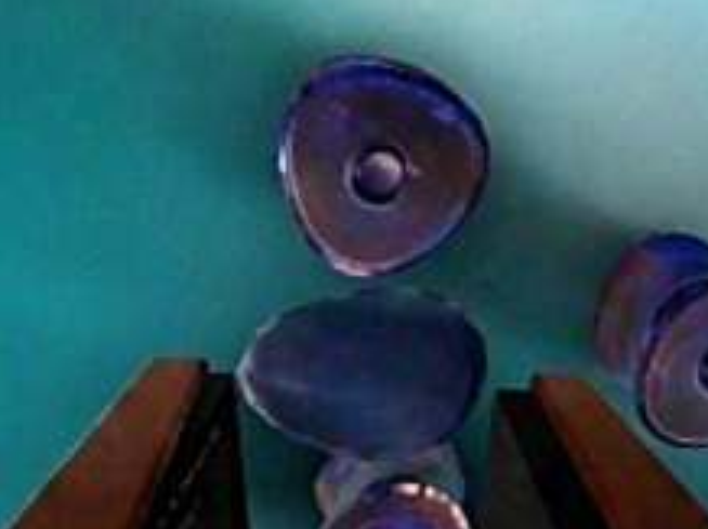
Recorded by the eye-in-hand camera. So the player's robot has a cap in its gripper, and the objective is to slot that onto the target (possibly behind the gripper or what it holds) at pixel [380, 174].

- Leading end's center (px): [368, 376]
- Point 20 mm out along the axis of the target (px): [385, 216]
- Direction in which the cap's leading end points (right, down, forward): [0.00, -0.73, 0.69]

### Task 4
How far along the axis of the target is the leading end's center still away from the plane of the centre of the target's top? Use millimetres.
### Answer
Can't tell exactly when looking along the axis: about 23 to 34 mm. A look from the side would settle it.
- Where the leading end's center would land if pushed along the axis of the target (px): [365, 272]

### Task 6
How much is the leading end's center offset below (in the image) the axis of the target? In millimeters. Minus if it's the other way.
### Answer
11.2

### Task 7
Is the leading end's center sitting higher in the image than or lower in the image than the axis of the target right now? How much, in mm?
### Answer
11.2 mm lower

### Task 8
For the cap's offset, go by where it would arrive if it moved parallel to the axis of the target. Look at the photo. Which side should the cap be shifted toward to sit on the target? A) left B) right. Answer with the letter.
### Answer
B

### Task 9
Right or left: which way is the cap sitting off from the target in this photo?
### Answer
left

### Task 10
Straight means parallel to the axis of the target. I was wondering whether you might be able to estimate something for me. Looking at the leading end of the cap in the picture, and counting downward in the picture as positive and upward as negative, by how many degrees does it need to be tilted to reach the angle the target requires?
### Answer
+22°

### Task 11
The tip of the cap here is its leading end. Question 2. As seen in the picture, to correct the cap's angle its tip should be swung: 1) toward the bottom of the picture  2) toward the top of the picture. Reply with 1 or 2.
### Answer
1

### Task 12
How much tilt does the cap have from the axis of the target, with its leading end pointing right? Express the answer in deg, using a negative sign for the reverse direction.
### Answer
0
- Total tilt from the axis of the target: 22 degrees
